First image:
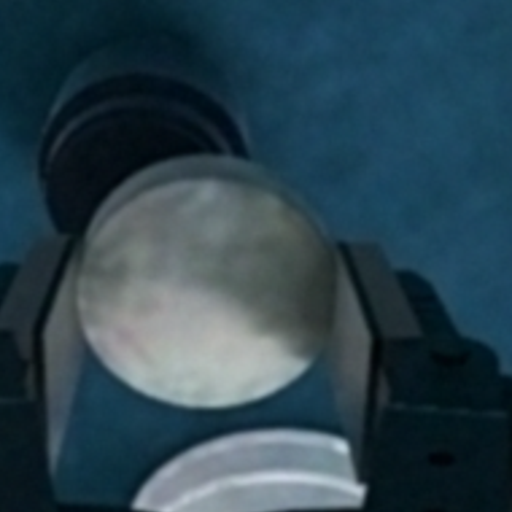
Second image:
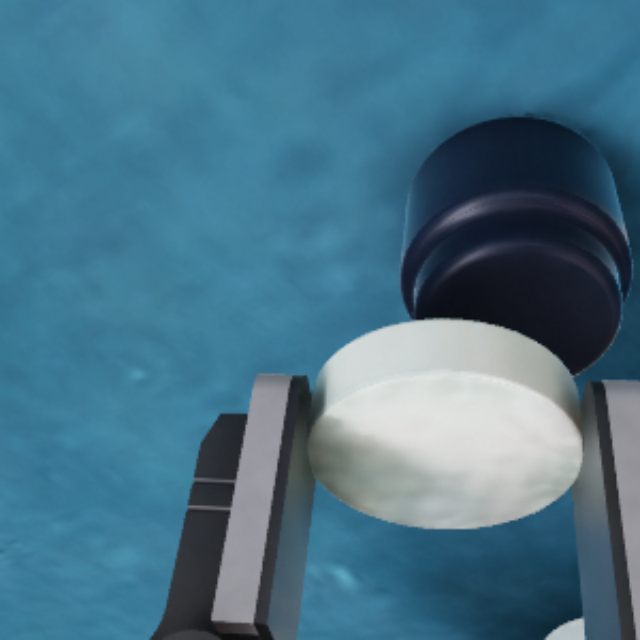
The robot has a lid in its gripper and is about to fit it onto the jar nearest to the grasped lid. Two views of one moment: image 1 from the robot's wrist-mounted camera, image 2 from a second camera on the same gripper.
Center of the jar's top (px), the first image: [139, 201]
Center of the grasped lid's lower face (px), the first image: [207, 270]
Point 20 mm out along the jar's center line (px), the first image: [131, 258]
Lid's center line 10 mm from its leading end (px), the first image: [206, 299]
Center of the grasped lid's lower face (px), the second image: [442, 406]
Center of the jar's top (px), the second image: [516, 326]
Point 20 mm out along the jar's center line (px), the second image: [522, 415]
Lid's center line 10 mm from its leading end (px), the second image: [442, 461]
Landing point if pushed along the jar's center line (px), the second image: [444, 317]
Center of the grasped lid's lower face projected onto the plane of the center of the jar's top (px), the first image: [207, 211]
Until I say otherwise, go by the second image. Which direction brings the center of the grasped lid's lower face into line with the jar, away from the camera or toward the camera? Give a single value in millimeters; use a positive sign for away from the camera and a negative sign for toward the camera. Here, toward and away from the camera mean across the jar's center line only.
2.5
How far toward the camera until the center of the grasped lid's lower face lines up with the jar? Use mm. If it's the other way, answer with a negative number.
-2.5
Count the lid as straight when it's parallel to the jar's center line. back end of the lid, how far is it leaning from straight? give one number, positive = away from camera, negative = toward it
+4°
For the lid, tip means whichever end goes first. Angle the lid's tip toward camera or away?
away
